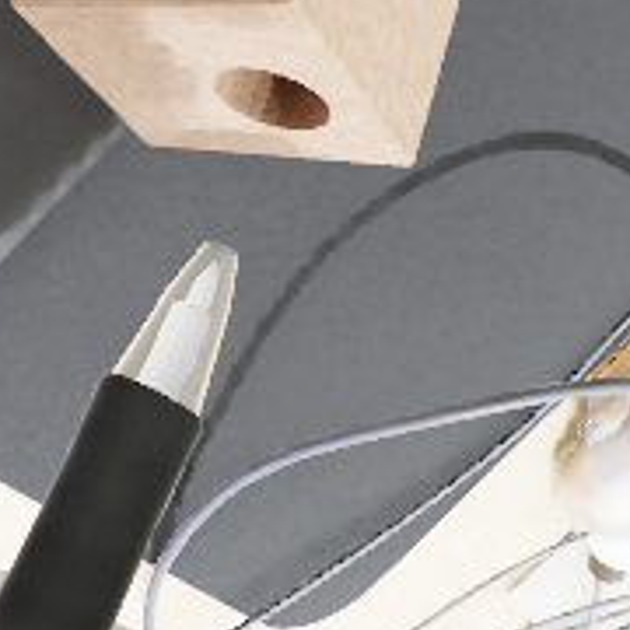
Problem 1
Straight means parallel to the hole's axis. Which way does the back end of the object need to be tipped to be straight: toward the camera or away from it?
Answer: The back end needs to be tipped toward the camera.
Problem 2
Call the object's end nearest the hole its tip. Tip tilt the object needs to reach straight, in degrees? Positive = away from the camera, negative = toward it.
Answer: +3.7°
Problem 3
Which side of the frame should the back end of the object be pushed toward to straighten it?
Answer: Right
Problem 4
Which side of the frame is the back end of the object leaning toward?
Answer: Left
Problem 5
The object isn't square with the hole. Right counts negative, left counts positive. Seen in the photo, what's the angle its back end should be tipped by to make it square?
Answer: -5.8°
